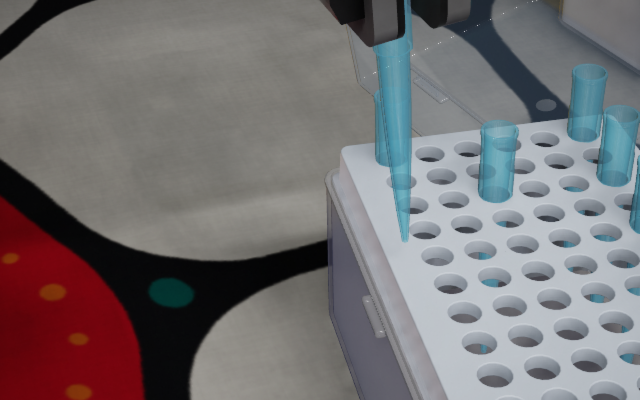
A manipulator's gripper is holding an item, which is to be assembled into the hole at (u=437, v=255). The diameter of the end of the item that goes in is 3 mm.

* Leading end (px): [405, 240]
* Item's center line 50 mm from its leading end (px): [393, 55]
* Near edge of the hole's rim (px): [437, 265]
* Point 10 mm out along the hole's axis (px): [439, 221]
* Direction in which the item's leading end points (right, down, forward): [0.09, 0.79, 0.61]
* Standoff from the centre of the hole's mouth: 7.3 mm
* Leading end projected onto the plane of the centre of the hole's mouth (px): [404, 265]
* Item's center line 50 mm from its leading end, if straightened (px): [413, 50]
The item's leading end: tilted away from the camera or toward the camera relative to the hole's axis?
Away
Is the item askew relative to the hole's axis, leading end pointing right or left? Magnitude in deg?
Right, 4.9 deg
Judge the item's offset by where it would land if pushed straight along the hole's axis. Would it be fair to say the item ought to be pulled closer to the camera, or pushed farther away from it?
pushed
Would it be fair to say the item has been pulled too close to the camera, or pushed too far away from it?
pulled
